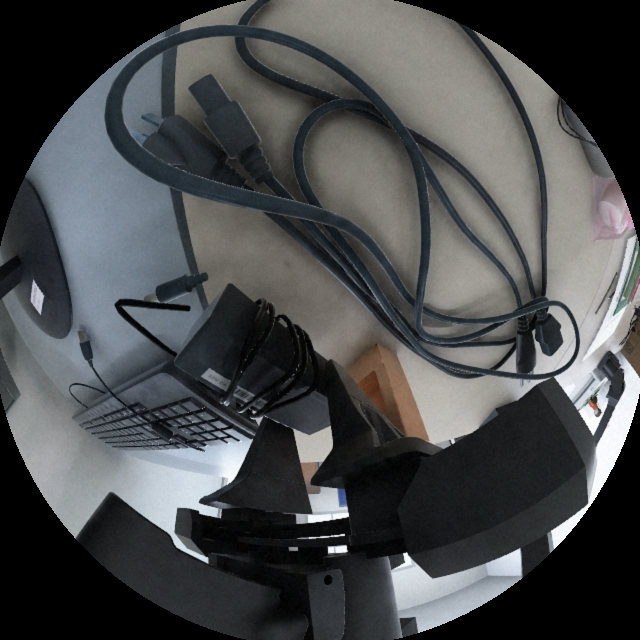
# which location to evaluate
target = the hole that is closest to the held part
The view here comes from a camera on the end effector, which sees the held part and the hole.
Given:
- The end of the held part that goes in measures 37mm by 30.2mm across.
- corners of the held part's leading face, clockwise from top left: (306, 399), (348, 374), (357, 413), (309, 436)
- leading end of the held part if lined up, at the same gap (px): (333, 394)
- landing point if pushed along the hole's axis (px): (355, 414)
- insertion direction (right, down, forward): [0.82, 0.44, 0.37]
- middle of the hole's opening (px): (359, 403)
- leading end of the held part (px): (329, 406)
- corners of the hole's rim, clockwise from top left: (339, 398), (374, 369), (386, 408), (344, 435)
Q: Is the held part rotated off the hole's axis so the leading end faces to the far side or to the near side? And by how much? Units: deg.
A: 11.5° to the far side
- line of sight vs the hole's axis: 50.3°
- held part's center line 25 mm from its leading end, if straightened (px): (294, 394)
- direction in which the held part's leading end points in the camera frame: [0.65, 0.58, 0.49]
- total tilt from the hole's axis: 14.1°
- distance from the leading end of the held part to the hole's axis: 8.2 mm
